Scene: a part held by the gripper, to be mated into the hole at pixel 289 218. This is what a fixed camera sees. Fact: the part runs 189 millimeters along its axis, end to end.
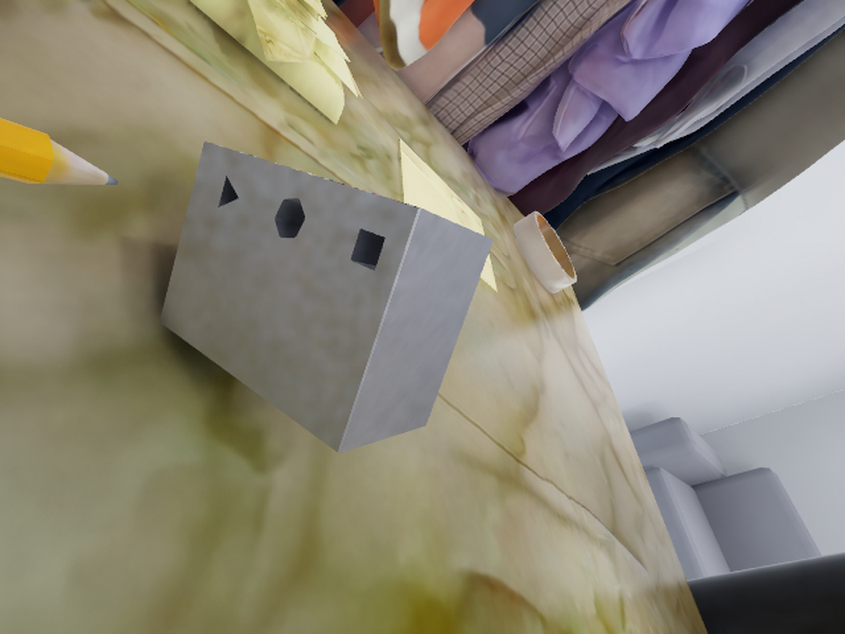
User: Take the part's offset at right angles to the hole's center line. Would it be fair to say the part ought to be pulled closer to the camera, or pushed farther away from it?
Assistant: pulled
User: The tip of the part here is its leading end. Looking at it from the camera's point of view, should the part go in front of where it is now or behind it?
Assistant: front
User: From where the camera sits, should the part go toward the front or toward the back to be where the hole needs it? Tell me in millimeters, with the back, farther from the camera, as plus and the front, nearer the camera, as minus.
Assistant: -9.8 mm
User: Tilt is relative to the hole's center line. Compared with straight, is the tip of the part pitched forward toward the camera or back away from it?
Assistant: The tip is pitched back away from the camera.
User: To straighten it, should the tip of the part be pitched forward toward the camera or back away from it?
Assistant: The tip should be pitched forward toward the camera.
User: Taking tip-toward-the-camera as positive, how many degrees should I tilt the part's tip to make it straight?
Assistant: 7.7 degrees
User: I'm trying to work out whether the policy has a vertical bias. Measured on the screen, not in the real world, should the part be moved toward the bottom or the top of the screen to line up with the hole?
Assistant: Top
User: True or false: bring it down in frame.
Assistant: False
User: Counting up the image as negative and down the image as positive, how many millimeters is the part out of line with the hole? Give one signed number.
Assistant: +1.8 mm
